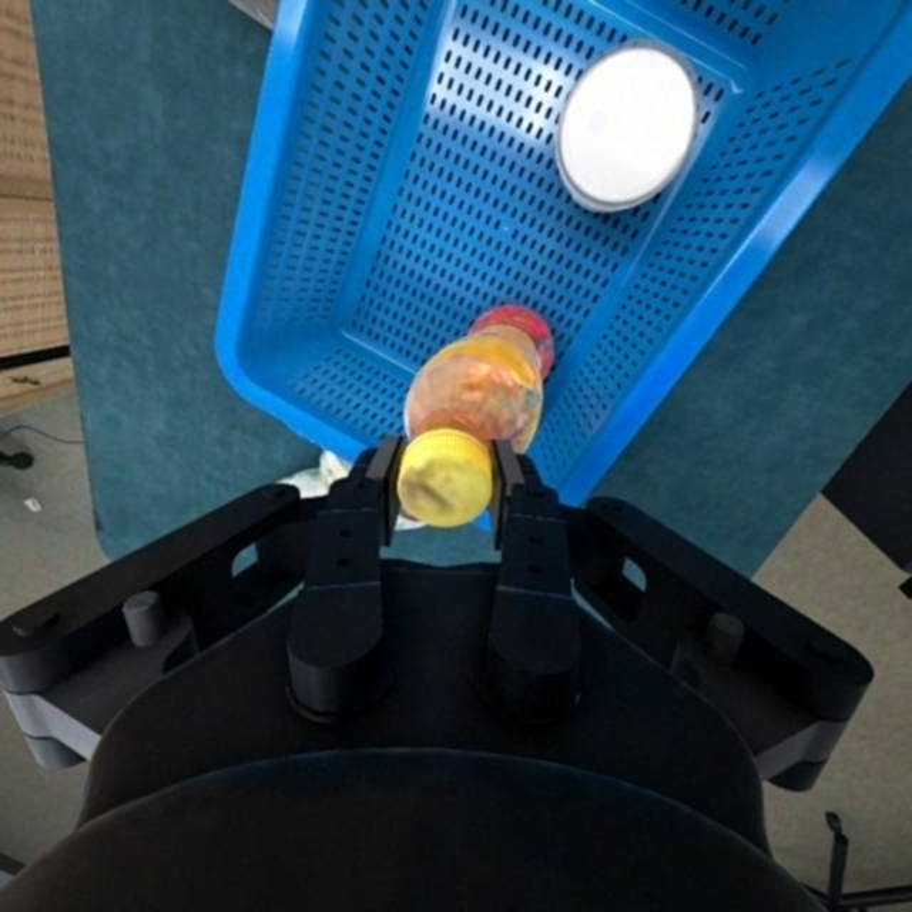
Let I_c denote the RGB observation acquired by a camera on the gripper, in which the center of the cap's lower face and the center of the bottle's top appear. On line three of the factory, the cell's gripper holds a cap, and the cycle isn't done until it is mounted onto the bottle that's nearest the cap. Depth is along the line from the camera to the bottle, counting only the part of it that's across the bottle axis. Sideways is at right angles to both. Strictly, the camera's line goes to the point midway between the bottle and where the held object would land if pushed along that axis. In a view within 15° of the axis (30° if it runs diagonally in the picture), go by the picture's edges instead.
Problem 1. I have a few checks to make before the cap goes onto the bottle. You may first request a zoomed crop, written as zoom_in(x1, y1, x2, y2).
zoom_in(350, 360, 530, 540)
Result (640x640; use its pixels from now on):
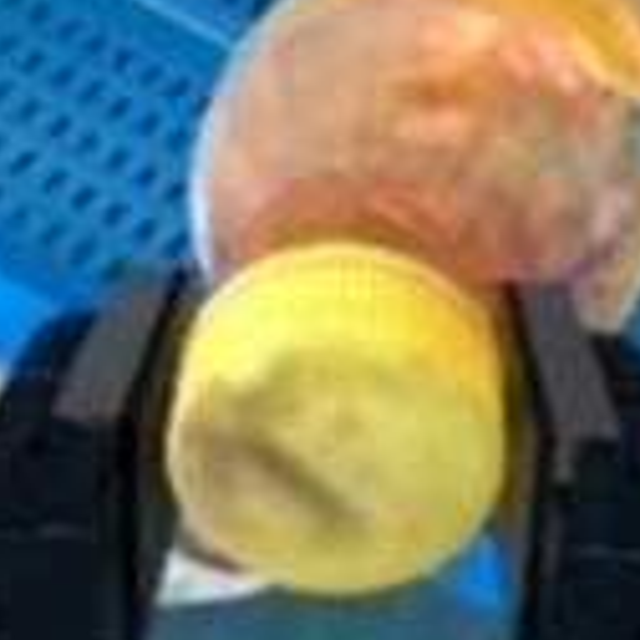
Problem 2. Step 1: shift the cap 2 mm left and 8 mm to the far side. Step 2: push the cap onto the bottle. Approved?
No. Swing the cap's back end 14 degrees left, pivoting on its leading end. Then make that move, and slide it straight on.
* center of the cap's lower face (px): [341, 384]
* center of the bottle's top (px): [337, 342]
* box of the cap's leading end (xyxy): [182, 243, 501, 511]
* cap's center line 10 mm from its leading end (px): [339, 445]
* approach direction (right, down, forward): [0.21, -0.41, 0.89]
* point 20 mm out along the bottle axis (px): [289, 427]
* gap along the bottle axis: 22 mm
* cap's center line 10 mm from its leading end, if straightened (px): [315, 433]
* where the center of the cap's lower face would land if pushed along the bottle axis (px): [387, 296]
